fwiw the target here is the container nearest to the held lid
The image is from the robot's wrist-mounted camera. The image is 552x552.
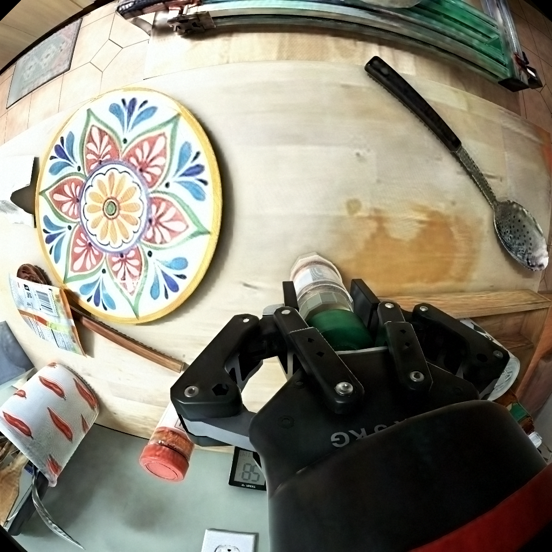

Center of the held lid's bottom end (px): (332, 337)
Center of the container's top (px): (328, 327)
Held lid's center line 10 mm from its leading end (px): (335, 349)
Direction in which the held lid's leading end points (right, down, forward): [-0.01, -0.44, 0.90]
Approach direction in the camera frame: [0.04, -0.30, 0.95]
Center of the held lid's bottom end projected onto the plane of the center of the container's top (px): (329, 330)
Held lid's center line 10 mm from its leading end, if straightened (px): (334, 347)
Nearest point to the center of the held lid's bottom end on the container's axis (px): (331, 334)

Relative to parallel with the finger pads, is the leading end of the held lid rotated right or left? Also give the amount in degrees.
1° right

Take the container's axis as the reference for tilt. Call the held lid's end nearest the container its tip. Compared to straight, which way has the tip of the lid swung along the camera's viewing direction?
Toward the camera

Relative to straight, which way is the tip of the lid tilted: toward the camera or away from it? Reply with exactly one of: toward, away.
toward

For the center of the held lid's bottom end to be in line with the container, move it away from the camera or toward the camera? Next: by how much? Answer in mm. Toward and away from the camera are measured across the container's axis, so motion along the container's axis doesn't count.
2.2 mm toward
